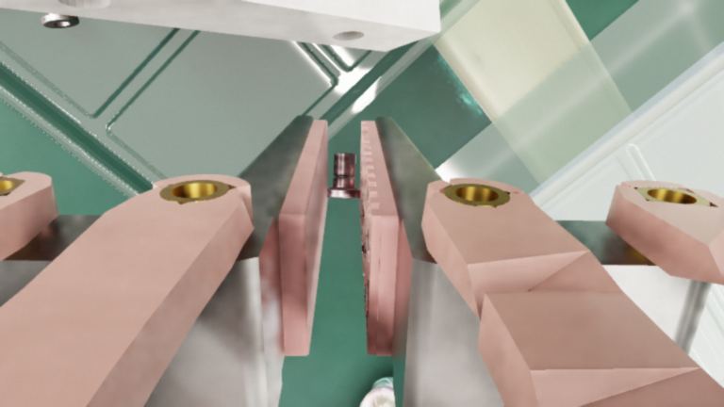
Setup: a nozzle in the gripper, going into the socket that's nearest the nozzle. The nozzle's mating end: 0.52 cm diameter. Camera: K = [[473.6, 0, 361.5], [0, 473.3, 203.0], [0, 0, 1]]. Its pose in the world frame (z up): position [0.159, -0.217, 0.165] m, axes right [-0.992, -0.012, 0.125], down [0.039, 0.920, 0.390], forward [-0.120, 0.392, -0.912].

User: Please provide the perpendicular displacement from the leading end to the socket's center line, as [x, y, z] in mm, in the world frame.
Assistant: [-2.7, -1.3, 3.4]
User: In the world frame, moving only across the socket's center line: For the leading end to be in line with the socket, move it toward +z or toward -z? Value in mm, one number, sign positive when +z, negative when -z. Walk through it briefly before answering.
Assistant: Move to the right ≈ 3.0 mm, along [-0.99, -0.08, 0.08]
Move further from the camera ≈ -3.3 mm, along [-0.10, 0.32, -0.94]
z: 3.0 × 0.08 + -3.3 × -0.94 = 3.3 mm
So: 3.3
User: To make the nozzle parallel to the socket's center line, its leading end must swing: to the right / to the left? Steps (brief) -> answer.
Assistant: Leading end at [345, 154]
10 mm back along its center line: [343, 196]
If it were straight, that would be at [348, 196]
The difference has a component of 4.9 px to the left
At about 4.28 px/mm, that's 4.9 / 4.28 = 1.1 mm
Its back end leans asin(1.1 / 10) = 6° that way, so its leading end points to the right
So: Left
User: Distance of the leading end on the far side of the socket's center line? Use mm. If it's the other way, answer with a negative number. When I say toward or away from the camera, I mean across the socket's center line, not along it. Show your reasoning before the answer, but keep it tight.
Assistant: Leading end at [345, 154], socket at [348, 36]
Gap along the axis ≈ 25.8 mm
Pushed straight in, it lands at [335, 41]
Its miss has a component of 4.0 px further from the camera
Scale that way ≈ 1.19 px/mm
Offset = 4.0 / 1.19 = 3.4 mm
So: 3.4
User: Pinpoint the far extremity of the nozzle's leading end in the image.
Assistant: [345, 155]
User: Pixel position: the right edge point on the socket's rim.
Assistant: [364, 34]
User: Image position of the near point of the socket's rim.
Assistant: [348, 31]
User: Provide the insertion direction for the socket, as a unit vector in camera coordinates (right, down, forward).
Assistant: [-0.08, -0.99, -0.08]
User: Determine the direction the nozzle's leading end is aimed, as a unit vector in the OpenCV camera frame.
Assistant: [0.03, -1.00, 0.00]
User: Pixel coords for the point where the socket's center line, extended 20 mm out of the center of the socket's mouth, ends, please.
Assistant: [356, 126]
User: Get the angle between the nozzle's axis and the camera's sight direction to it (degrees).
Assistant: 84°
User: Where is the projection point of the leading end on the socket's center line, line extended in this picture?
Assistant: [358, 152]
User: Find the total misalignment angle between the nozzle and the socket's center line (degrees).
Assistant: 8°
